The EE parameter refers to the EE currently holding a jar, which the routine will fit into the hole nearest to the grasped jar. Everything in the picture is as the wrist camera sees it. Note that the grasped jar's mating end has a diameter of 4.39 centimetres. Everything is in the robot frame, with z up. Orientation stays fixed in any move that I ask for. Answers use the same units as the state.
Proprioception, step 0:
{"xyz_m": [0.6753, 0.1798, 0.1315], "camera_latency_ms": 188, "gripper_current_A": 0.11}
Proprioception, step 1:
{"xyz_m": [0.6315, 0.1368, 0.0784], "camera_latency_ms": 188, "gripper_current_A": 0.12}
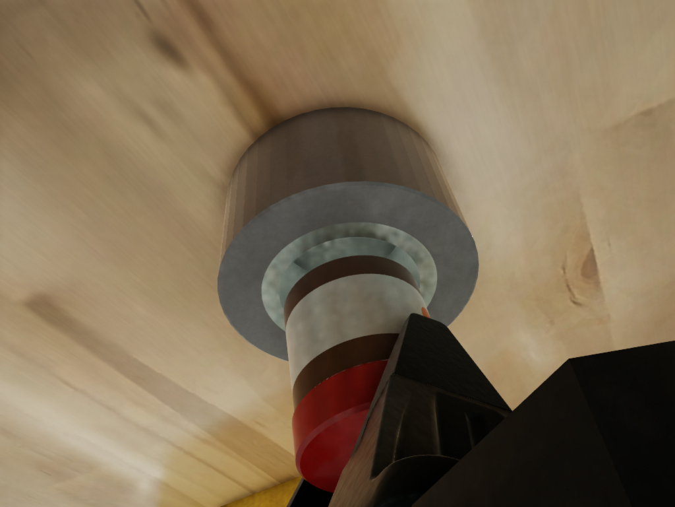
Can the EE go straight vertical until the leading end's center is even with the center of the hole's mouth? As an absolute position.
[0.6315, 0.1368, 0.0729]

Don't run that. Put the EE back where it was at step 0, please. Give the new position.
[0.6753, 0.1798, 0.1315]
